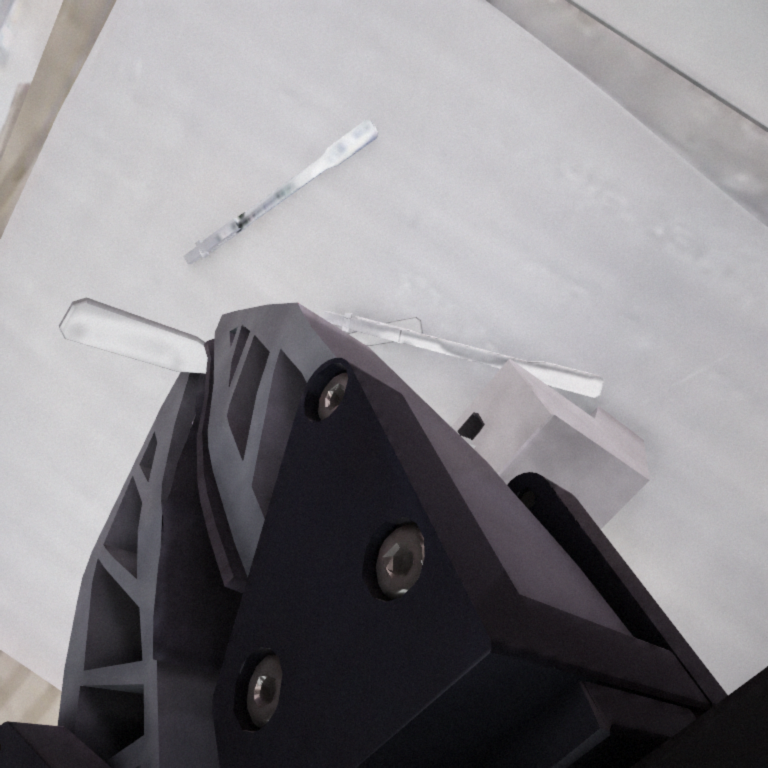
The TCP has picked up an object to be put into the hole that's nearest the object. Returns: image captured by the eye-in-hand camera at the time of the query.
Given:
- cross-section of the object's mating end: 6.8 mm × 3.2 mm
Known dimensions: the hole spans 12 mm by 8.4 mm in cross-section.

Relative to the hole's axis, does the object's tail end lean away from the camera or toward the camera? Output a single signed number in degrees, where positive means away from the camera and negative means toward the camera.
-22
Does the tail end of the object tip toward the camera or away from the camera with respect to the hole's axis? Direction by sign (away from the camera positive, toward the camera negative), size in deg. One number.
-22
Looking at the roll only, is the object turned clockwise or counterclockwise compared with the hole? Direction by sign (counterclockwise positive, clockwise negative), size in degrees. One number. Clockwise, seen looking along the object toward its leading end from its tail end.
-2
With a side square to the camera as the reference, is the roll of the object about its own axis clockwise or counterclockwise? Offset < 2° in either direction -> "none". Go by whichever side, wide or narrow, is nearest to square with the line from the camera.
Clockwise
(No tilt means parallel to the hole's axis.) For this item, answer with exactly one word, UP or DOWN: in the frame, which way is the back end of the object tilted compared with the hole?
DOWN
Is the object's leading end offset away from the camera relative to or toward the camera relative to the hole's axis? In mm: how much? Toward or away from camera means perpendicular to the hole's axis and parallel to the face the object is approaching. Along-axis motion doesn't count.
Toward, 9.9 mm
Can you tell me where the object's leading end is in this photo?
(468, 447)
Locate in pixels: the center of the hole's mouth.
(465, 434)
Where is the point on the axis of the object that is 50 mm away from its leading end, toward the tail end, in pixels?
(327, 402)
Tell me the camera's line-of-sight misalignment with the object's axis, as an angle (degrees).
38°
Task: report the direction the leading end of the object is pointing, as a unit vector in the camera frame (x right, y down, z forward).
[0.68, 0.26, 0.69]
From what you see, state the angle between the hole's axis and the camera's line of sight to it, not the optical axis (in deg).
60°
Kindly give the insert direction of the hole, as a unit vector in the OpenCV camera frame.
[0.79, 0.49, 0.37]
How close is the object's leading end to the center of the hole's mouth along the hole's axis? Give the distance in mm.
2.9 mm
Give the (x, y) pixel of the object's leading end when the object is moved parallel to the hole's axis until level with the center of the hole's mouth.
(476, 452)
